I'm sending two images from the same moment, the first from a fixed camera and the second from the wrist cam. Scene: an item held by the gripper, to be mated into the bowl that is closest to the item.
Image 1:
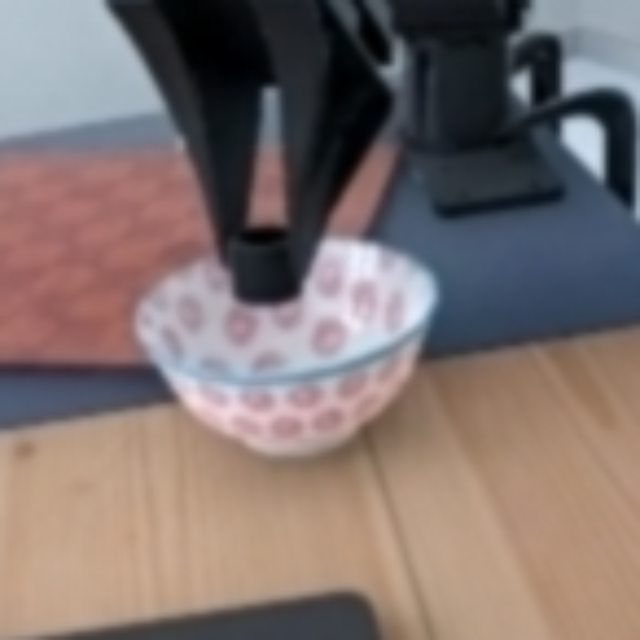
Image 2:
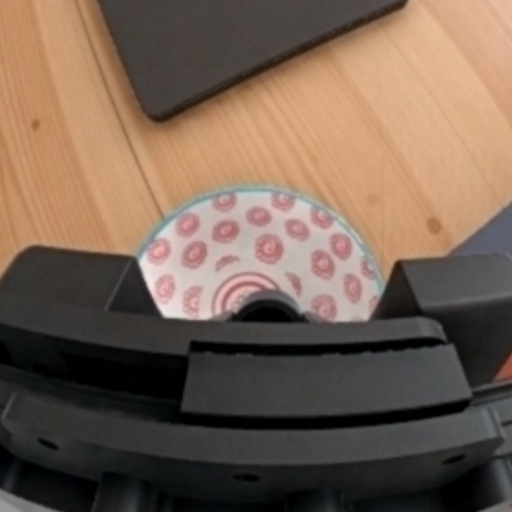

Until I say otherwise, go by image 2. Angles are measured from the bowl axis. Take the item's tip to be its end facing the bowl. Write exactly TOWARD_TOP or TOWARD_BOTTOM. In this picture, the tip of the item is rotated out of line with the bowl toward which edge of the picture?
TOWARD_TOP
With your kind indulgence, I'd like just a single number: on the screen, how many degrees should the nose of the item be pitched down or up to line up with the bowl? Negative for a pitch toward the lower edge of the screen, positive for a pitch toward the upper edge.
-7°
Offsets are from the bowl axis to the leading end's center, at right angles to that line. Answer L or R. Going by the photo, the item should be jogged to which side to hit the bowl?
L
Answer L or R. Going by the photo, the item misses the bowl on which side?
R
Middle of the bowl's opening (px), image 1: [285, 301]
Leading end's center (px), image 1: [268, 294]
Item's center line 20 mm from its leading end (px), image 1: [265, 246]
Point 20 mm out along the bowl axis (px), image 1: [279, 255]
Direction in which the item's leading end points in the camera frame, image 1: [0.08, 0.88, 0.46]
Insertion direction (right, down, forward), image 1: [0.14, 0.82, 0.55]
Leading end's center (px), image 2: [268, 320]
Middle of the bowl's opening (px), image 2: [251, 318]
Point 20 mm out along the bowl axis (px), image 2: [249, 324]
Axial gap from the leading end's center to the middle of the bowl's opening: 2 mm
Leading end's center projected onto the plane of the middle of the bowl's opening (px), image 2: [268, 319]
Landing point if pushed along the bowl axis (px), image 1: [268, 299]
